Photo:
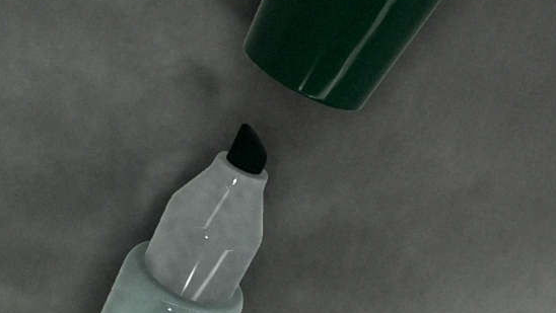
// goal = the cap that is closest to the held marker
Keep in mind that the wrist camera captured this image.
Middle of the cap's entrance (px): [302, 75]
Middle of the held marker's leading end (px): [252, 127]
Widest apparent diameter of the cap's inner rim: 116 px
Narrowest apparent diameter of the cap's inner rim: 29 px
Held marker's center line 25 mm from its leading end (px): [173, 288]
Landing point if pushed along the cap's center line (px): [285, 69]
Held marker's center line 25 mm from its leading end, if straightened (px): [169, 280]
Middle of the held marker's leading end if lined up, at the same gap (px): [269, 133]

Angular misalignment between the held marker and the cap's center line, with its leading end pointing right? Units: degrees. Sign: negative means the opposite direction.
-2

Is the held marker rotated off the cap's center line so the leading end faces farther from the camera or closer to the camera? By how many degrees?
Farther, 4°

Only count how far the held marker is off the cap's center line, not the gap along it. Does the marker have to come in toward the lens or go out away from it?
out

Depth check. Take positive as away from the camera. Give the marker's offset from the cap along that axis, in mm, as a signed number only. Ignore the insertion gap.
-1.0
